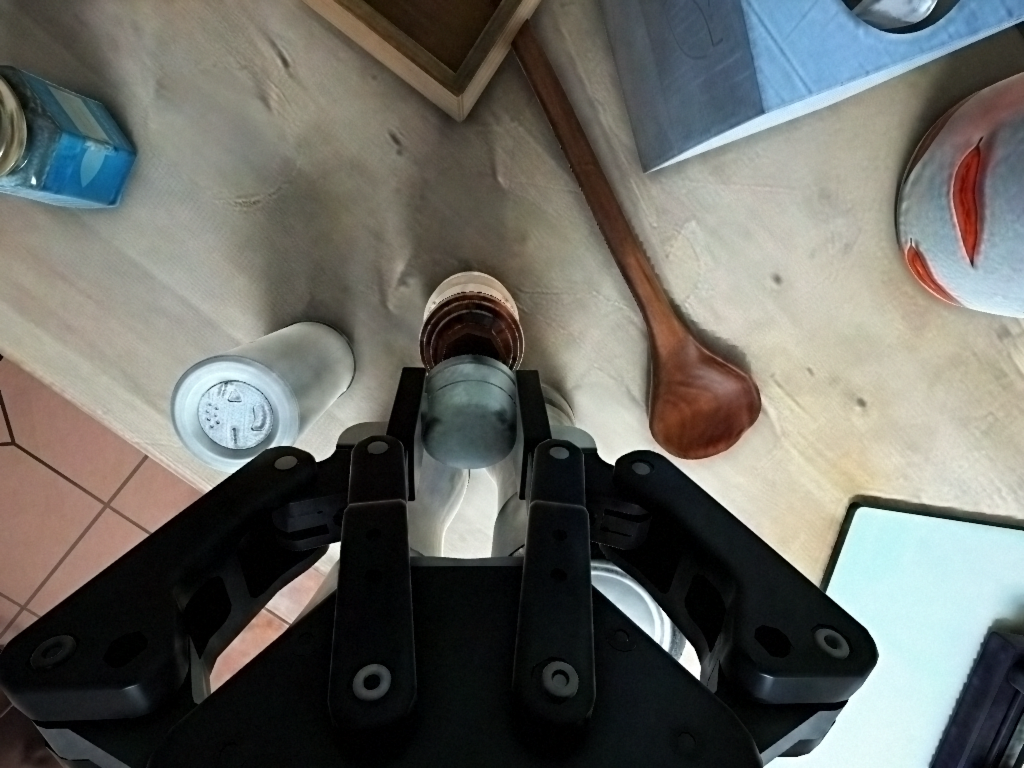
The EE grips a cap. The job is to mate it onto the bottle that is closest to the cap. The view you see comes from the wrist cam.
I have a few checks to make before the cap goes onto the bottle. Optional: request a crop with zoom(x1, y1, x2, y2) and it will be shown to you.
zoom(370, 290, 540, 460)
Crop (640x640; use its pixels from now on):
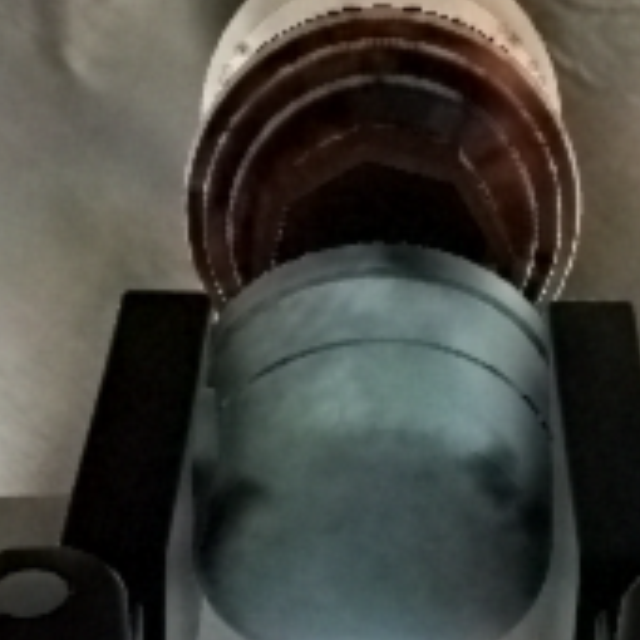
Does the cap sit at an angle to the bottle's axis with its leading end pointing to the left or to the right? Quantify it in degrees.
Right, 1 degree
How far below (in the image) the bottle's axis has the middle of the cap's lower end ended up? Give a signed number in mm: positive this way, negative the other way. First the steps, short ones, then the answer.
Leading end at (379, 379), bottle at (382, 276)
Gap along the axis ≈ 20.6 mm
Pushed straight on, it lands at (380, 323)
Its miss has a component of 47.1 px toward the bottom of the picture
Scale that way ≈ 10.66 px/mm
Offset = 47.1 / 10.66 = 4.4 mm
So: 4.4
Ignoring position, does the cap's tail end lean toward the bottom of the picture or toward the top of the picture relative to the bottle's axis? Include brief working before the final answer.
Leading end at (379, 379)
20 mm back along its center line: (374, 561)
If it were straight, that would be at (378, 448)
The difference has a component of 122.7 px toward the bottom of the picture
At about 12.95 px/mm, that's 122.7 / 12.95 = 9.5 mm
Its tail end leans asin(9.5 / 20) = 28° that way, so its leading end points toward the top of the picture
So: Down
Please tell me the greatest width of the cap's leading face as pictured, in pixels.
361 px
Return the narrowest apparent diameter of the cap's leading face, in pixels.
265 px
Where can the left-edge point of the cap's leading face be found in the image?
(197, 380)
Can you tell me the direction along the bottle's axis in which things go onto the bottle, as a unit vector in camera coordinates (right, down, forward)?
[-0.07, -0.24, 0.97]
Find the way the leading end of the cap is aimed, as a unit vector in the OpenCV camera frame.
[-0.04, -0.67, 0.74]
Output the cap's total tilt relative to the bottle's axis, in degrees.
28 degrees
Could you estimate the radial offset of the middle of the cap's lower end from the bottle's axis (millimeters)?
4.4 mm
